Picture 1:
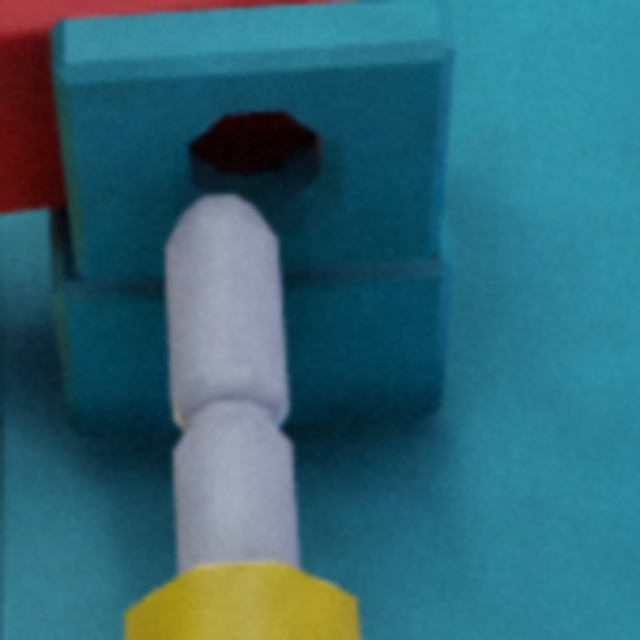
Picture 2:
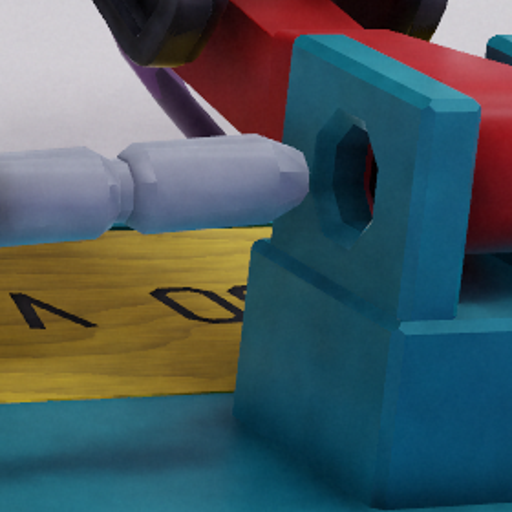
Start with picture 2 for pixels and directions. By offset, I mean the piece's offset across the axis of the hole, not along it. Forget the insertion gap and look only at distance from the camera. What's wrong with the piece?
Too far from the camera.

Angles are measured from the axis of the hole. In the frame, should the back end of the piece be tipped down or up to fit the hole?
up

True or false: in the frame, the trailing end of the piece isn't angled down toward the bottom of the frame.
False

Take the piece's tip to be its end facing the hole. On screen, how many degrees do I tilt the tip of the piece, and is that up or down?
3°, down
